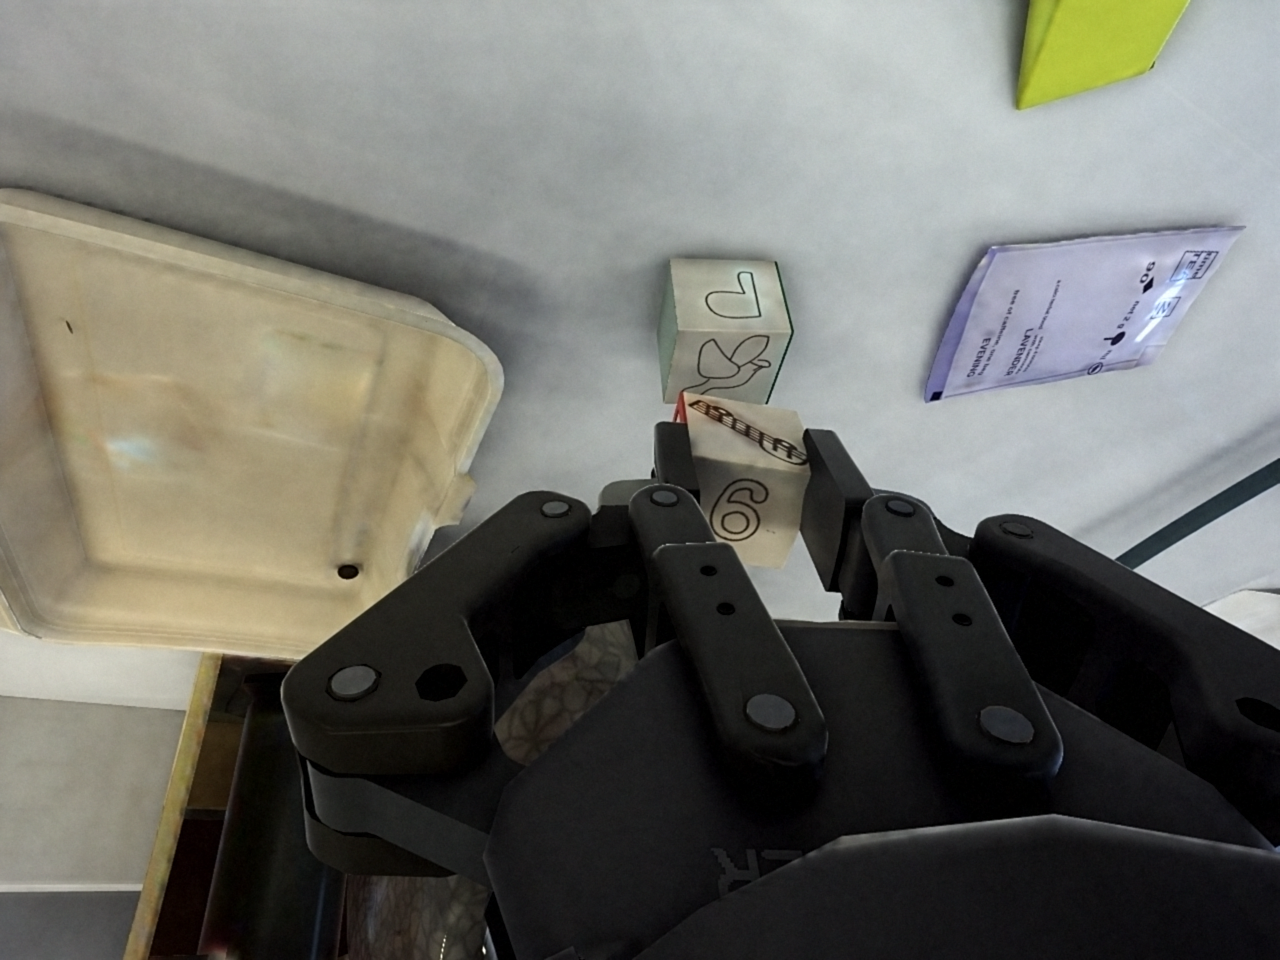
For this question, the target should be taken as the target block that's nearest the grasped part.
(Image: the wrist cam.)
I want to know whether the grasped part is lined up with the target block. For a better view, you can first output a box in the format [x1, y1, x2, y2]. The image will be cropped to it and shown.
[530, 230, 900, 600]
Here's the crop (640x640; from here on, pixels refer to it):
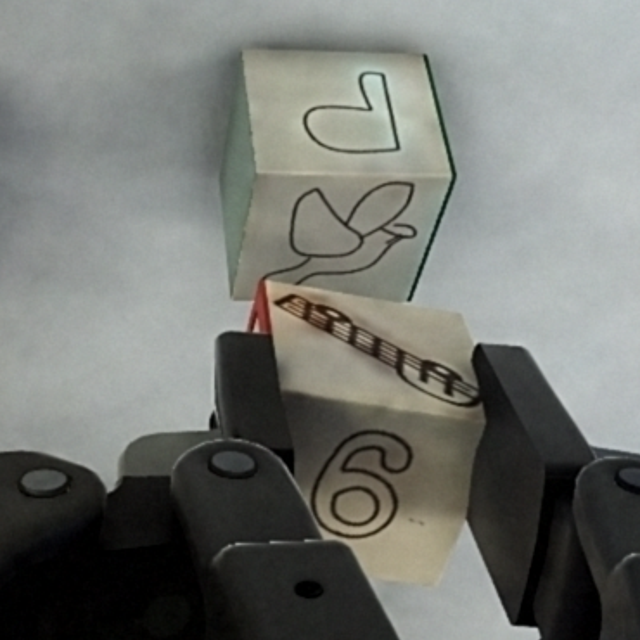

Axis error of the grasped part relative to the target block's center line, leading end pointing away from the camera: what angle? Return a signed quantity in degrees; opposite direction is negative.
20

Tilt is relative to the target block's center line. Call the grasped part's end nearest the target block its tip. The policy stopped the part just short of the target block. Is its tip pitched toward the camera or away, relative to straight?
Its tip is pitched away from the camera.

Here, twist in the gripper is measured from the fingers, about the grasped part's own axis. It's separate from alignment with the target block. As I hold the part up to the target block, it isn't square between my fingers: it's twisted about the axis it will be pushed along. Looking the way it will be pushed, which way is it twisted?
Clockwise

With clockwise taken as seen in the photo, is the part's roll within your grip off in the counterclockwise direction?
No

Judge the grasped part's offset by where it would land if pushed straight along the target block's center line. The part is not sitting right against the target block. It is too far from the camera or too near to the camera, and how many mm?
Too far from the camera, by 2.3 mm.

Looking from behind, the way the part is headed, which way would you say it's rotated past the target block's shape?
Clockwise.

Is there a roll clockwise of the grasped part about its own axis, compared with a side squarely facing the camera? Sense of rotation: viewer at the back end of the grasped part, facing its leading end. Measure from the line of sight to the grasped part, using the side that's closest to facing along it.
yes
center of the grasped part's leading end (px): [336, 376]
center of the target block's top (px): [338, 242]
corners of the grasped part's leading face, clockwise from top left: [258, 277], [464, 312], [407, 466], [217, 437]
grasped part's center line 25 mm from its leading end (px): [354, 477]
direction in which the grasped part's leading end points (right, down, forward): [0.00, -0.58, 0.81]
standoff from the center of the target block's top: 24.5 mm
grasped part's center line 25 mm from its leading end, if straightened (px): [361, 518]
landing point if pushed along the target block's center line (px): [316, 256]
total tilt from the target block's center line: 20°
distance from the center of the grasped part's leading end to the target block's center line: 4.5 mm
